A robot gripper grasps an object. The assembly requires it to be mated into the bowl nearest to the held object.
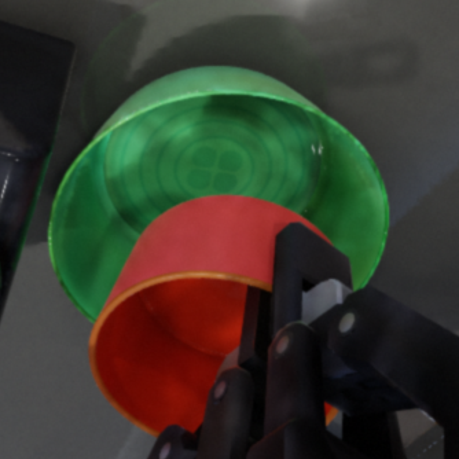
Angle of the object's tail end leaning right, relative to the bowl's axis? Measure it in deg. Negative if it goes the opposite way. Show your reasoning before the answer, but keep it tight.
Leading end at (243, 277)
30 mm back along its center line: (226, 353)
If it were straight, that would be at (255, 353)
The difference has a component of 28.4 px left
At about 3.57 px/mm, that's 28.4 / 3.57 = 8.0 mm
Its tail end leans asin(8.0 / 30) = 15° that way, so its leading end points right
Answer: -15

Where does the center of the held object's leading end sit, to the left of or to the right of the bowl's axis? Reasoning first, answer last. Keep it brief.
Leading end at (243, 277), bowl at (224, 241)
Gap along the axis ≈ 19.5 mm
Pushed straight in, it lands at (236, 237)
Its miss has a component of 12.7 px right
Scale that way ≈ 2.86 px/mm
Offset = 12.7 / 2.86 = 4.4 mm
Answer: Right

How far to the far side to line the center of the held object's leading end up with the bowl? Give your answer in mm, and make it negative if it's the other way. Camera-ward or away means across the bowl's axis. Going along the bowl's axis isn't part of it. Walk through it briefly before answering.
Leading end at (243, 277), bowl at (224, 241)
Gap along the axis ≈ 19.5 mm
Pushed straight in, it lands at (236, 237)
Its miss has a component of 1.8 px to the near side
Scale that way ≈ 2.21 px/mm
Offset = 1.8 / 2.21 = 0.8 mm
Answer: 0.8

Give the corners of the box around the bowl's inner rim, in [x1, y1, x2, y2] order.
[53, 94, 384, 356]

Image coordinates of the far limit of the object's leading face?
(252, 350)

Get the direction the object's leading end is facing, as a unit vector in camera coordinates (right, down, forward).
[0.14, -0.48, 0.86]

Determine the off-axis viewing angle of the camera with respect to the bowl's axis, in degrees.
41 degrees
